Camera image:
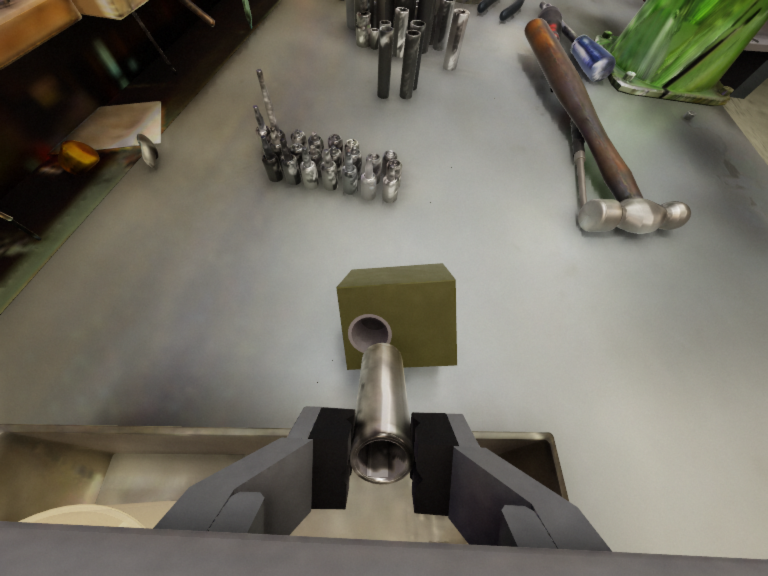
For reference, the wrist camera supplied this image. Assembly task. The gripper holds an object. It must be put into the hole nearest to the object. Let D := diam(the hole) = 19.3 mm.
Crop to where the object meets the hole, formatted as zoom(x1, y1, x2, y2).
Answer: zoom(260, 230, 500, 470)
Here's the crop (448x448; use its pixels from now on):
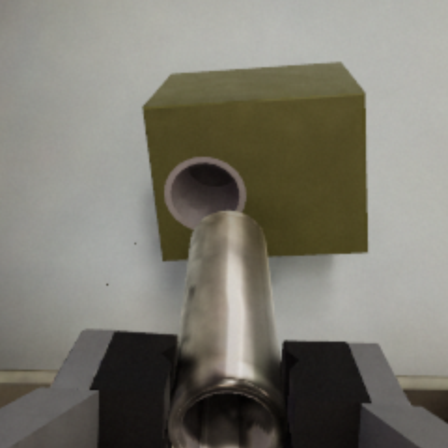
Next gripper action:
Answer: Swing the object's back end 4° left, pivoting on its leading end. Shift the object 8.1 mm left and 1.7 mm away from the camera. Then push it straight in.
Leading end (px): x=228, y=242
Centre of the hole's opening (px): x=204, y=194
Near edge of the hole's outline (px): x=211, y=163
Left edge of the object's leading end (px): x=191, y=236
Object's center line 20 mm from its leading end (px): x=227, y=297
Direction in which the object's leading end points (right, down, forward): [0.00, -0.29, 0.96]
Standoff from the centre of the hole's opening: 25.7 mm
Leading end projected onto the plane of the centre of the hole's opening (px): x=234, y=195
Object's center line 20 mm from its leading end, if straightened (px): x=221, y=294
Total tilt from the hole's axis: 4°
